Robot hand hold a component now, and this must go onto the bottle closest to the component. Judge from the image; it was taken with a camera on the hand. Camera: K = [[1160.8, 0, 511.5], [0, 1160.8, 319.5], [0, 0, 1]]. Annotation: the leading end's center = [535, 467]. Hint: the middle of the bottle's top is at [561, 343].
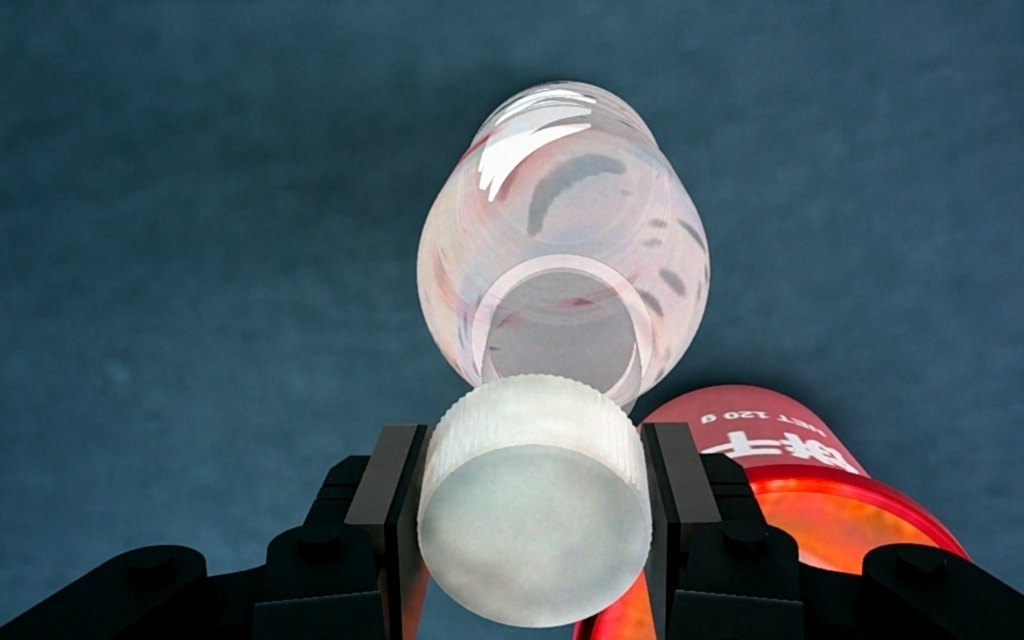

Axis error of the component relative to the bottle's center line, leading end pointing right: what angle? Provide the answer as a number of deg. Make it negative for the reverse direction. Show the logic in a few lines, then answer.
Leading end at [535, 467]
10 mm back along its center line: [534, 507]
If it were straight, that would be at [533, 495]
The difference has a component of 1.2 px right
At about 7.06 px/mm, that's 1.2 / 7.06 = 0.2 mm
Its tail end leans asin(0.2 / 10) = 1° that way, so its leading end points left
=> -1
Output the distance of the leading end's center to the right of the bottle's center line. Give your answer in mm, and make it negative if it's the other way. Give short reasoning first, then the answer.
Leading end at [535, 467], bottle at [561, 343]
Gap along the axis ≈ 34.1 mm
Pushed straight on, it lands at [540, 392]
Its miss has a component of 19.3 px left
Scale that way ≈ 5.66 px/mm
Offset = 19.3 / 5.66 = 3.4 mm
=> -3.4
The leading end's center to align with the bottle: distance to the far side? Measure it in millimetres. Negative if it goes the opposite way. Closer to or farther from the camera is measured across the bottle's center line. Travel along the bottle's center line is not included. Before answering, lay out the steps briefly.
Leading end at [535, 467], bottle at [561, 343]
Gap along the axis ≈ 34.1 mm
Pushed straight on, it lands at [540, 392]
Its miss has a component of 49.0 px to the far side
Scale that way ≈ 5.38 px/mm
Offset = 49.0 / 5.38 = 9.1 mm
=> -9.1
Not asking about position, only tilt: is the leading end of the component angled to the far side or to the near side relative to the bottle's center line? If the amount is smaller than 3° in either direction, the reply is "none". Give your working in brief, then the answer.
Leading end at [535, 467]
10 mm back along its center line: [534, 507]
If it were straight, that would be at [533, 495]
The difference has a component of 12.2 px to the far side
At about 6.48 px/mm, that's 12.2 / 6.48 = 1.9 mm
Its tail end leans asin(1.9 / 10) = 11° that way, so its leading end points to the near side
=> Near side
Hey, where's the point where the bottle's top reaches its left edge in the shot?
[470, 340]
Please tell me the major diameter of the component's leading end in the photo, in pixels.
219
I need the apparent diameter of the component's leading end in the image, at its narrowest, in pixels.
182
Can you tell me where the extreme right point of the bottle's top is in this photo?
[653, 347]
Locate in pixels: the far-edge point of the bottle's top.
[558, 429]
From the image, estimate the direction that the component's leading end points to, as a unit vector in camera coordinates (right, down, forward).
[0.03, -0.45, 0.89]
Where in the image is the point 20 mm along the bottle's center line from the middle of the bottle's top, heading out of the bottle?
[561, 380]
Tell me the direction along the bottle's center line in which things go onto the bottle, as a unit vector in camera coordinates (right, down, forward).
[0.04, -0.27, 0.96]
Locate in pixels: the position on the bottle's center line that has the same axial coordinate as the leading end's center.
[560, 411]
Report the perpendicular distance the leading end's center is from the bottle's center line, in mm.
9.7
